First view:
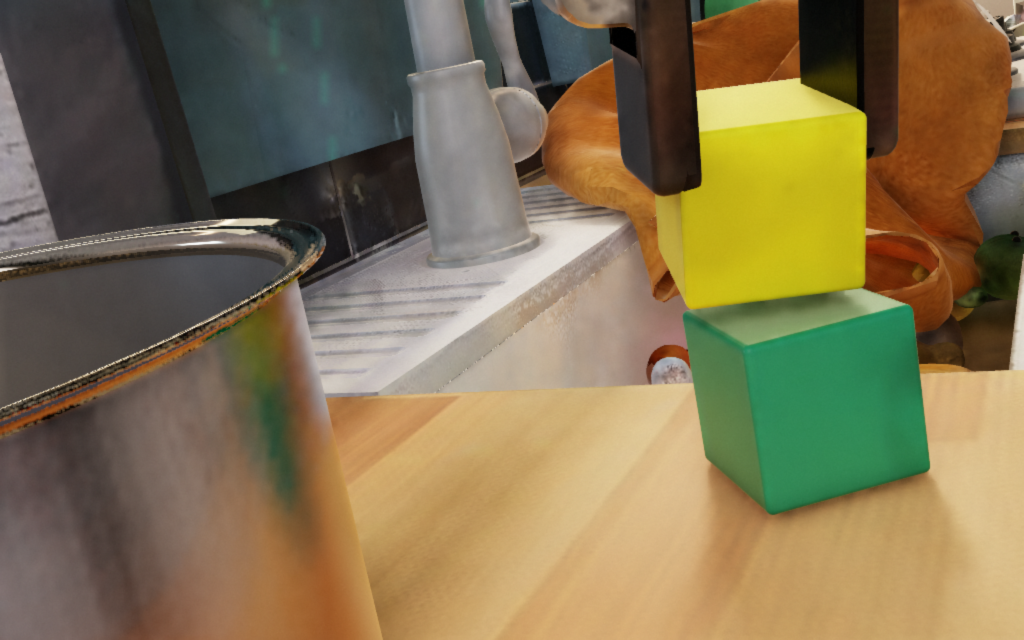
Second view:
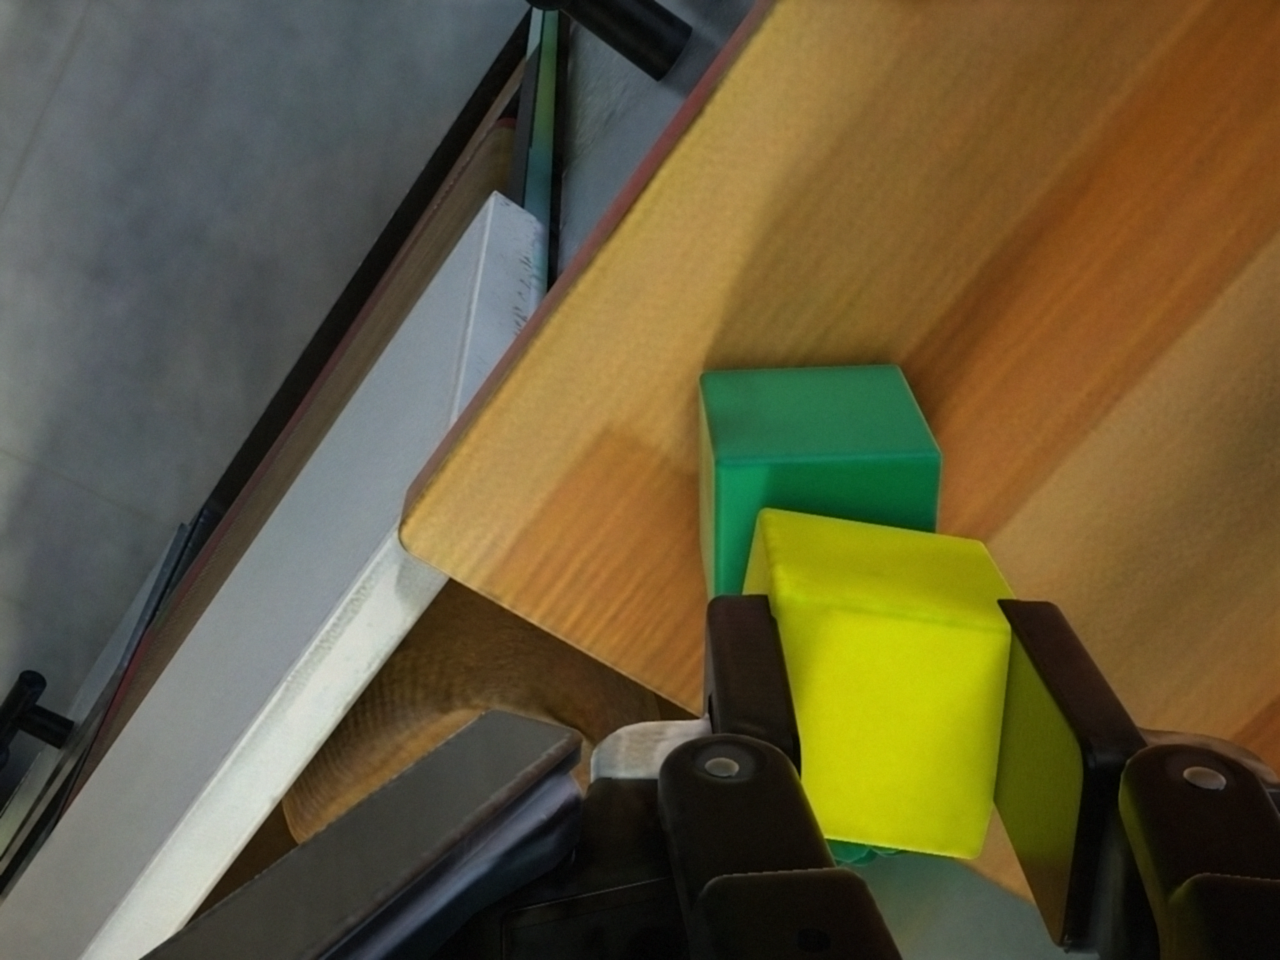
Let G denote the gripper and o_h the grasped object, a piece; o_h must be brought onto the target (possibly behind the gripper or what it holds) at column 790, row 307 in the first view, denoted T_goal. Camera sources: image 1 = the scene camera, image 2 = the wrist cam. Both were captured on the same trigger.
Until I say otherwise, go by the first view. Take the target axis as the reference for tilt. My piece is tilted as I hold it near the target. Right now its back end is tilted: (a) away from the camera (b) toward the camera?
b
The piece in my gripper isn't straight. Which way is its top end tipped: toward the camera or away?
Toward the camera.
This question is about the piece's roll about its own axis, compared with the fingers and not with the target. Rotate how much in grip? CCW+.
+8°
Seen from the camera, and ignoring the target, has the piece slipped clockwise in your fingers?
Yes
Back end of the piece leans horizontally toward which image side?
Right
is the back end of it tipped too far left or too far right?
right
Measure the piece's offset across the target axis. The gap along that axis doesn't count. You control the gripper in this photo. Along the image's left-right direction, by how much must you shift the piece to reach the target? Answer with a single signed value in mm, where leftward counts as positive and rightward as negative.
-5 mm
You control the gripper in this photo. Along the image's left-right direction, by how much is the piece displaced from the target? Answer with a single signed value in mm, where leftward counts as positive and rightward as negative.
+5 mm
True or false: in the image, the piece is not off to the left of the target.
False
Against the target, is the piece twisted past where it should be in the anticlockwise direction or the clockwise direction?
clockwise
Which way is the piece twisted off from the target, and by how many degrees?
Clockwise, 11°
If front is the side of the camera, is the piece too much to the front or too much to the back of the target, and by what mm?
Too much to the back, 6 mm.
